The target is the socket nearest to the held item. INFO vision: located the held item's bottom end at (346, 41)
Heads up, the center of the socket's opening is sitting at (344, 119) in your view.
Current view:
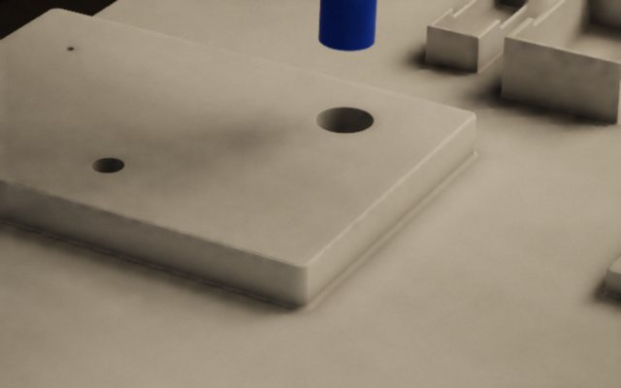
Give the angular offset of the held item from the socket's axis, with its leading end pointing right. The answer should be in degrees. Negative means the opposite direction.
-2
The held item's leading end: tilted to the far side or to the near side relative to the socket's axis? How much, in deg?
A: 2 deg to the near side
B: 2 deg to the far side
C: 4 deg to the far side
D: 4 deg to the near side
D
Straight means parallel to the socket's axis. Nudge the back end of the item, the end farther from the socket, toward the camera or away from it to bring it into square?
Toward the camera
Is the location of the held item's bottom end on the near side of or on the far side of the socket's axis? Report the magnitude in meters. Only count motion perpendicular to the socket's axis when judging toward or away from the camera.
Far side, 0.0026 m
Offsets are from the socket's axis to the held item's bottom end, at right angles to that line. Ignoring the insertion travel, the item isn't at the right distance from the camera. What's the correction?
Bring it closer to the camera.
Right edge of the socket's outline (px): (373, 120)
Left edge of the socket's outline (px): (315, 119)
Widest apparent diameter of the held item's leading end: 56 px
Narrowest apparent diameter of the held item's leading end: 20 px
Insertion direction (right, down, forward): [-0.01, 0.88, 0.47]
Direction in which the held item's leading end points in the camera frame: [-0.04, 0.91, 0.42]
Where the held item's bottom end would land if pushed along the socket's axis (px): (345, 115)
